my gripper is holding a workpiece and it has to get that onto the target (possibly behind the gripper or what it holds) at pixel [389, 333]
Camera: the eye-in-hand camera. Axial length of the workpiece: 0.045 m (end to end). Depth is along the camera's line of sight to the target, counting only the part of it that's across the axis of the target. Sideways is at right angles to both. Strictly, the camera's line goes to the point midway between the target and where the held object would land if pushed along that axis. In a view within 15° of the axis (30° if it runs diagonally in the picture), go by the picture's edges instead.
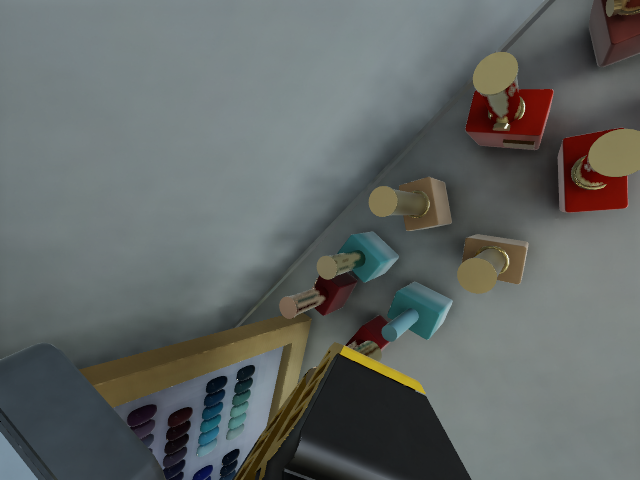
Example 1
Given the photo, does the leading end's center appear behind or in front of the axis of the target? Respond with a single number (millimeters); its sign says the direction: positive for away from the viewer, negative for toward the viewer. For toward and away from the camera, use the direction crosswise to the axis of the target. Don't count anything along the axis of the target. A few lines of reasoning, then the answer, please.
Leading end at x=371, y=352, target at x=389, y=333
Gap along the axis ≈ 13.4 mm
Pushed straight on, it lands at x=381, y=343
Its miss has a component of 12.7 px away from the viewer
Scale that way ≈ 1.52 px/mm
Offset = 12.7 / 1.52 = 8.4 mm
Answer: +8.4
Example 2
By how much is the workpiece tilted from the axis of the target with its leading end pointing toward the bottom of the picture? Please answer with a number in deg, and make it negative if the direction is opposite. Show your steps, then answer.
Leading end at x=371, y=352
10 mm back along its center line: x=361, y=358
If it were straight, that would be at x=362, y=359
The difference has a component of 1.4 px toward the top of the picture
At about 2.12 px/mm, that's 1.4 / 2.12 = 0.7 mm
Its back end leans asin(0.7 / 10) = 4° that way, so its leading end points toward the bottom of the picture
Answer: +4
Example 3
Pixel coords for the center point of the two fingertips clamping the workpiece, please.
x=330, y=359
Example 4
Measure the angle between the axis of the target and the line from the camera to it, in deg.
30 degrees
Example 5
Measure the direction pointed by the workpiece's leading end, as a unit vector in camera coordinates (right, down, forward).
[0.62, -0.02, 0.79]
